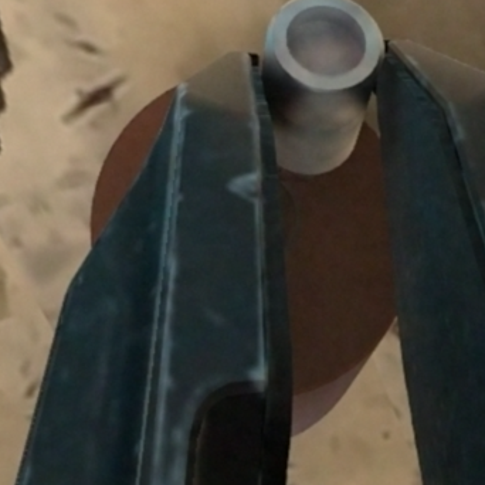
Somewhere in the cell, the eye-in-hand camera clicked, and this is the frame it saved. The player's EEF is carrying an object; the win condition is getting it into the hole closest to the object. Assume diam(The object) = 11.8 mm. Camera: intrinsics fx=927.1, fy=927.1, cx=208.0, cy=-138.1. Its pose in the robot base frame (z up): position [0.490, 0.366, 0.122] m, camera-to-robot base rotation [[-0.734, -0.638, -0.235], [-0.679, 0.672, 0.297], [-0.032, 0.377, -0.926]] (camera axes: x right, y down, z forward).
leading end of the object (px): [292, 179]
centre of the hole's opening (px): [252, 214]
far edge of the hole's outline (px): [262, 172]
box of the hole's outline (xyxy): [208, 171, 297, 260]
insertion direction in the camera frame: [-0.03, 0.65, 0.76]
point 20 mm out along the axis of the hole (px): [262, 162]
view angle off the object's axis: 23°
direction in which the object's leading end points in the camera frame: [-0.03, 0.66, 0.75]
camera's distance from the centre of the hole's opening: 15.2 cm
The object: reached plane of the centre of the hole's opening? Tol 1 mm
no
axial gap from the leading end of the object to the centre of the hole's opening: 26.8 mm
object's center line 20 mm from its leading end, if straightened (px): [310, 110]
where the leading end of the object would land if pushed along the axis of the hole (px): [274, 248]
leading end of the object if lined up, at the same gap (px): [266, 141]
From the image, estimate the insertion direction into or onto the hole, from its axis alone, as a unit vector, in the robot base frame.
[-0.57, 0.68, -0.46]
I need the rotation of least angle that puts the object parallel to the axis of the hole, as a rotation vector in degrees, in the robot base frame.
[0, -1, 0]
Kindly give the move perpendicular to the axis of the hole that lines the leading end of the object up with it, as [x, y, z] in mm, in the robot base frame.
[4.0, 0.5, -4.3]
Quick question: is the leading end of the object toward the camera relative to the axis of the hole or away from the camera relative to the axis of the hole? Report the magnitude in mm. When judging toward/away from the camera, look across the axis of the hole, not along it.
4.0 mm toward
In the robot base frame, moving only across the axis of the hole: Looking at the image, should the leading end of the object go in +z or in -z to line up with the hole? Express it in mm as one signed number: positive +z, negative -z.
-4.3
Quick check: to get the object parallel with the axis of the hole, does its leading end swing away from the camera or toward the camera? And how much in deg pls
1° away
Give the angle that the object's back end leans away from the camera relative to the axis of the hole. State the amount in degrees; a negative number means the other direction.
1
